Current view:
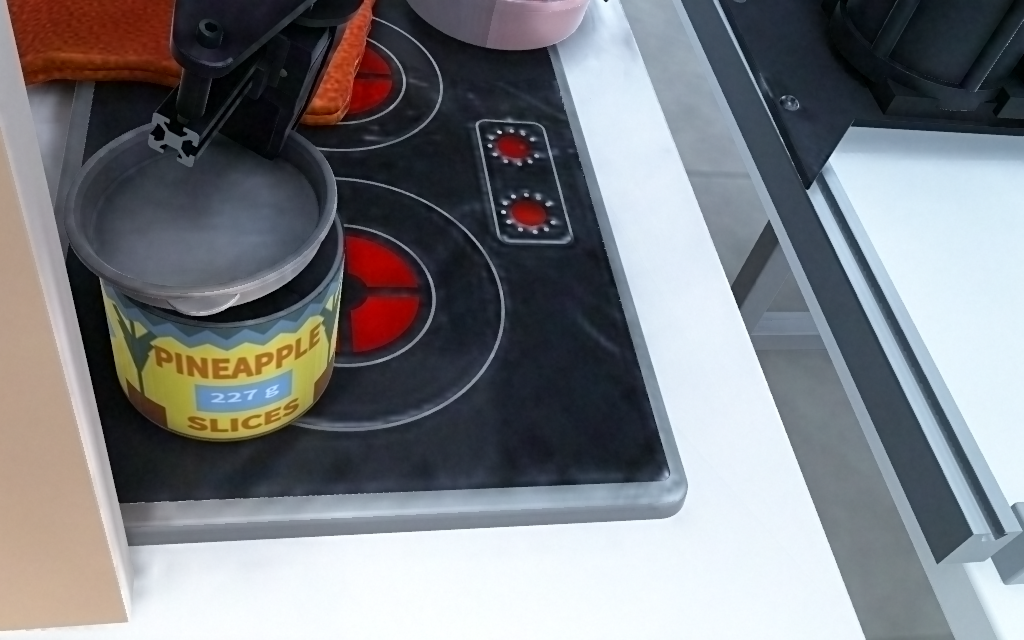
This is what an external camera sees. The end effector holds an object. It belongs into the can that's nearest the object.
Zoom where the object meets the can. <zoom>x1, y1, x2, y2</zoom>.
<zoom>0, 0, 550, 550</zoom>
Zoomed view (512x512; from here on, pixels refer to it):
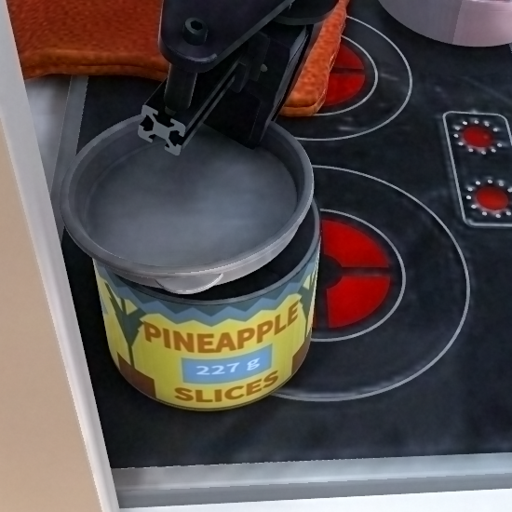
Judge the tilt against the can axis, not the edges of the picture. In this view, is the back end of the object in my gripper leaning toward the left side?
Yes
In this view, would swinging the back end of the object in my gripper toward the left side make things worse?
Yes
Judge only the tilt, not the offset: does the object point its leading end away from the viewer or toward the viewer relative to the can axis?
toward
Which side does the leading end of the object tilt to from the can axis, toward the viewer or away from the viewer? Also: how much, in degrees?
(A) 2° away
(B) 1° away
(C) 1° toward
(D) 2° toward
D
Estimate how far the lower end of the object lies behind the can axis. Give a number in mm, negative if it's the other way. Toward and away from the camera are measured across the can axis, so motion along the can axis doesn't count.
-3.2
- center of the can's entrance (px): (208,218)
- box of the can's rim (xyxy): [94, 146, 314, 299]
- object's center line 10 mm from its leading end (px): (188,181)
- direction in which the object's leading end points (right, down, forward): [-0.08, 0.64, 0.77]
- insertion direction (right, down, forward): [-0.20, 0.63, 0.75]
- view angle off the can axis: 44°
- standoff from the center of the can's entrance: 7.2 mm
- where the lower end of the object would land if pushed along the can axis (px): (195,226)
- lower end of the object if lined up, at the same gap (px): (207,199)
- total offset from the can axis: 4.7 mm
